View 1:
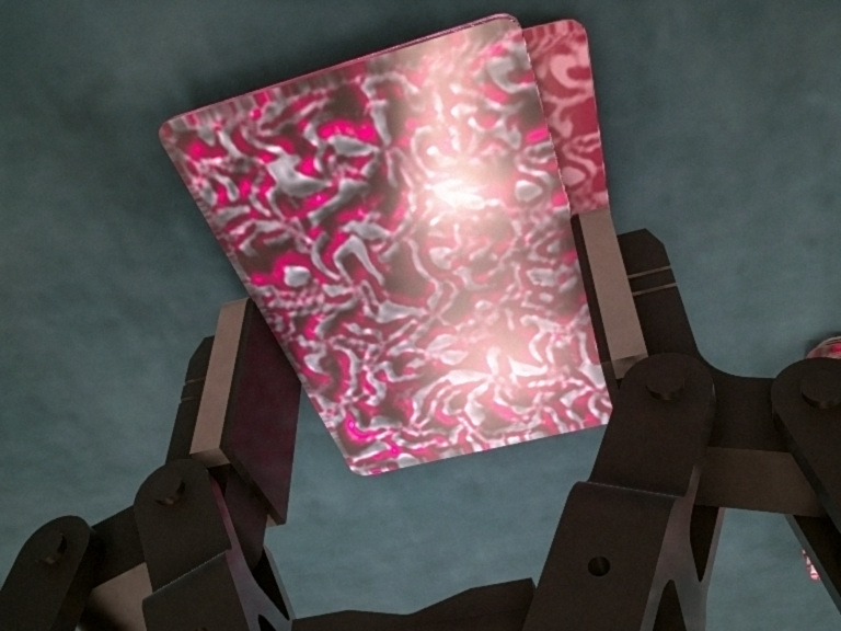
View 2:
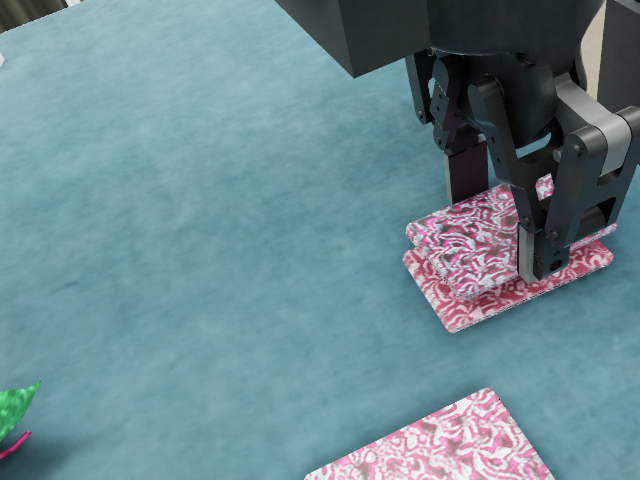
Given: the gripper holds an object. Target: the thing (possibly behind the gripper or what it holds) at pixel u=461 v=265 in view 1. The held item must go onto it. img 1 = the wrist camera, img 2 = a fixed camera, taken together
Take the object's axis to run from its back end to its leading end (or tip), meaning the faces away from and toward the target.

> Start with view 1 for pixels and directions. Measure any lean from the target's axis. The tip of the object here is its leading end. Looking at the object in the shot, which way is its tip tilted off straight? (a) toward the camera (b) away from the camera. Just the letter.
b
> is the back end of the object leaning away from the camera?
no
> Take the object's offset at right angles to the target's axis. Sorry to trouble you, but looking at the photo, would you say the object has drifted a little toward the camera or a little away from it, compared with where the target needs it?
toward
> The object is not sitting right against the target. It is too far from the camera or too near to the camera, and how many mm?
Too near to the camera, by 5 mm.
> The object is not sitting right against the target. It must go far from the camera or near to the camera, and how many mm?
Far from the camera, by 5 mm.
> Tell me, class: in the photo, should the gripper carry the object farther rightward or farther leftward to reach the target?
It should carry it farther rightward.
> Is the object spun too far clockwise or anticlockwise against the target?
anticlockwise
